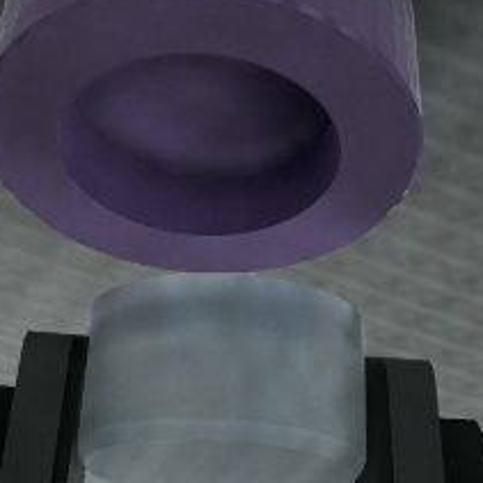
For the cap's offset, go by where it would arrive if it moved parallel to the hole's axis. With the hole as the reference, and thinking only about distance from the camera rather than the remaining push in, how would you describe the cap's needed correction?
Closer to the camera
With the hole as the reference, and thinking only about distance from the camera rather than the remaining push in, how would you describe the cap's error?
Further from the camera than the target
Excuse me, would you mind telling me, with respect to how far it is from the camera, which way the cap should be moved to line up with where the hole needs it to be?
Nearer the camera
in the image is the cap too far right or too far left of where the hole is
too far right
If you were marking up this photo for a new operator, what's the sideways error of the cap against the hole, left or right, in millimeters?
Right, 4.8 mm
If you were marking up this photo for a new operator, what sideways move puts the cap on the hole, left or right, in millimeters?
Left, 4.8 mm
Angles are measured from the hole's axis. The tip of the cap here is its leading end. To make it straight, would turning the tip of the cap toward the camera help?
No
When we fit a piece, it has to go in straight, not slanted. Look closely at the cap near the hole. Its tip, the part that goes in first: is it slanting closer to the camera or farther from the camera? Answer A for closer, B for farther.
A
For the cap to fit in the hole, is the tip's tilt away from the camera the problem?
No
